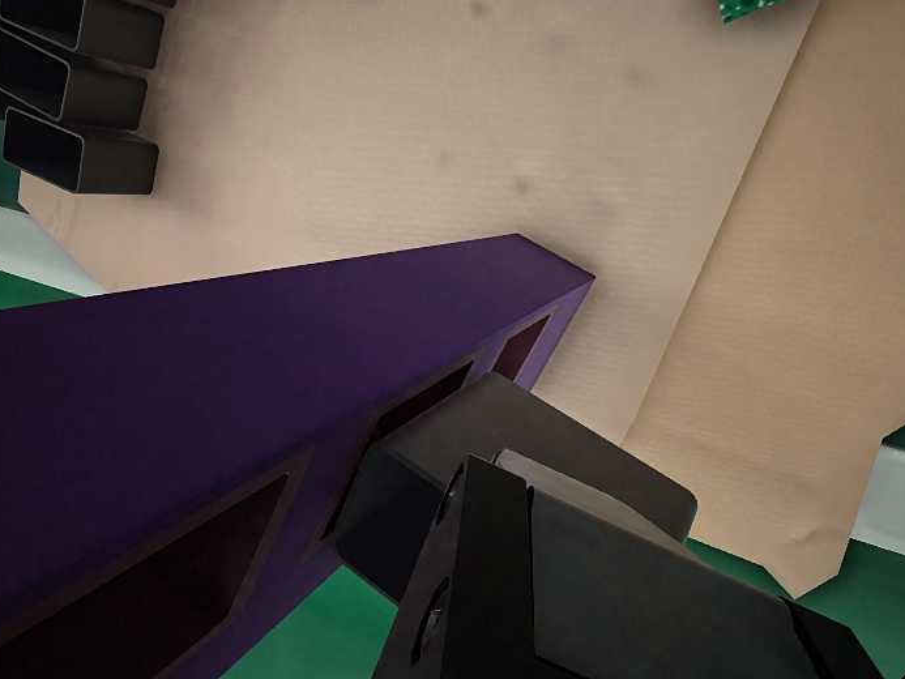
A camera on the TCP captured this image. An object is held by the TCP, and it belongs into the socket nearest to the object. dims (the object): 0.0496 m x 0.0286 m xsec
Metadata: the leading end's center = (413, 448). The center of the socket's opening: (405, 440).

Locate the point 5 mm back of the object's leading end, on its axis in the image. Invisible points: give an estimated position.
(432, 461)

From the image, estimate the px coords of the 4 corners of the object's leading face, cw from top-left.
(370, 439), (485, 367), (443, 455), (325, 547)

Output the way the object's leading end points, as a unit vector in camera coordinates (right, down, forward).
[-0.80, -0.51, 0.31]

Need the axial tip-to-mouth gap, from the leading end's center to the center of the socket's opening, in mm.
3

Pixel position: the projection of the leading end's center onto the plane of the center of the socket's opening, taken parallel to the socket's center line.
(400, 439)

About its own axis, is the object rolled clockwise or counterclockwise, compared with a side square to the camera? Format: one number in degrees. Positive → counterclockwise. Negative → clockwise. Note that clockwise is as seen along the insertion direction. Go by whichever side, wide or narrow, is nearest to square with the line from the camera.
34

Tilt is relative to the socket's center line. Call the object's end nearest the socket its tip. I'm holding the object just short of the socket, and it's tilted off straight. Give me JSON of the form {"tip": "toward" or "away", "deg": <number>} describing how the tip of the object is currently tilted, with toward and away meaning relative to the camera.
{"tip": "away", "deg": 4}

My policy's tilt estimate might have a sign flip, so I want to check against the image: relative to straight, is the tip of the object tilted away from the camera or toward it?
The tip is tilted away from the camera.

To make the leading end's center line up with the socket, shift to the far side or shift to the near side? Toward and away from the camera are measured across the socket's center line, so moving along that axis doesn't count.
far side

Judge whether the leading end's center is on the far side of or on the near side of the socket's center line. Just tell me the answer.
near side

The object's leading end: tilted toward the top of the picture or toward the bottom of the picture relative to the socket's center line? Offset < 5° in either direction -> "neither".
neither

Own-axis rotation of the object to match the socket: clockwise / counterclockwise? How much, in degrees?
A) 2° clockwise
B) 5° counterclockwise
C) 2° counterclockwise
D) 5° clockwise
D
